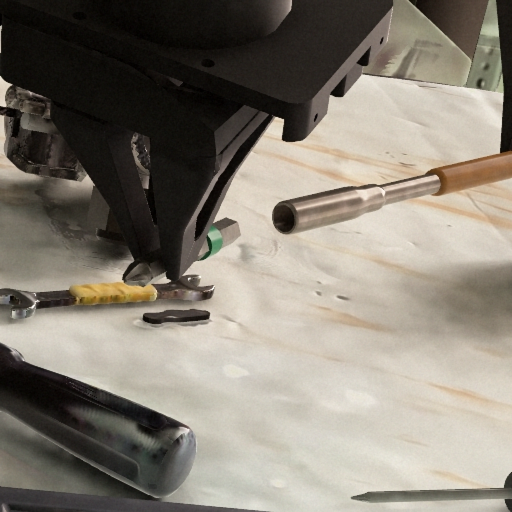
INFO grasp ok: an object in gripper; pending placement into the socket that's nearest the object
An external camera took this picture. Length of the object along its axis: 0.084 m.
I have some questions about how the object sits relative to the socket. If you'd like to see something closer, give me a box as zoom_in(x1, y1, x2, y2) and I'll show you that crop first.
zoom_in(160, 150, 360, 350)
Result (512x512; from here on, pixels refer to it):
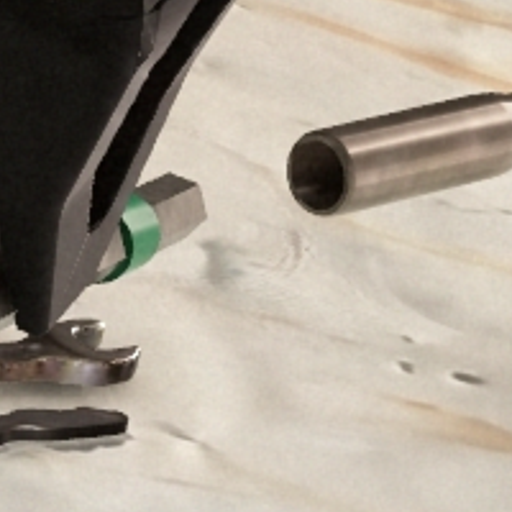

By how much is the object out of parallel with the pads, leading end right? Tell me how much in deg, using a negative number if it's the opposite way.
0
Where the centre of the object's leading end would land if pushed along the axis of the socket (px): (332, 167)
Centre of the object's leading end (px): (178, 204)

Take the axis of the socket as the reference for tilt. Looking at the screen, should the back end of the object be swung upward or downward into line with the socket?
upward

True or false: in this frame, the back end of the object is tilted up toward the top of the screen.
False

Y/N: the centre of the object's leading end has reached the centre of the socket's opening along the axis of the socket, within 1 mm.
No
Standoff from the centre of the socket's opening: 31.5 mm

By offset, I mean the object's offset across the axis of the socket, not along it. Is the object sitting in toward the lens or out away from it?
in
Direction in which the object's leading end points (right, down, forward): [0.37, -0.19, 0.91]
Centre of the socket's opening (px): (317, 175)
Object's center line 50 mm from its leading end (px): (26, 277)

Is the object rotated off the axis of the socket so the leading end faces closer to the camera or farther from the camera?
Farther

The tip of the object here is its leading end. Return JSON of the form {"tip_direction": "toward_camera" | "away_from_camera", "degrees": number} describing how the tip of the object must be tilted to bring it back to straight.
{"tip_direction": "toward_camera", "degrees": 19}
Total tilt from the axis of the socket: 20°
